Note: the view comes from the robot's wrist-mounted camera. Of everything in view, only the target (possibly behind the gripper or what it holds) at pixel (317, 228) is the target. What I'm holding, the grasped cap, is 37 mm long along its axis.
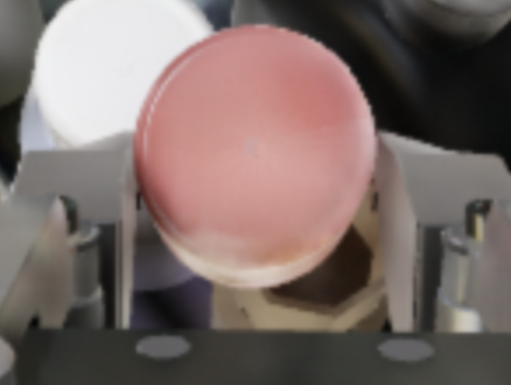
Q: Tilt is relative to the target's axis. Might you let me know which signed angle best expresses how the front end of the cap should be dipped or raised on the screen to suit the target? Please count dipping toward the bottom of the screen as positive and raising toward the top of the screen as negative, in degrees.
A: +5.0°
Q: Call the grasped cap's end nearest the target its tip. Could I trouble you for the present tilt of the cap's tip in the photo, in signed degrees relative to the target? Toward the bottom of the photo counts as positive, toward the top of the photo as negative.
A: -5.0°
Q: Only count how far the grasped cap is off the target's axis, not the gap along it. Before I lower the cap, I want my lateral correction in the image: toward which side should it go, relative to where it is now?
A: The right.
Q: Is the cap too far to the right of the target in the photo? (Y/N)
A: N
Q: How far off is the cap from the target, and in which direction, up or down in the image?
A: 5.9 mm up
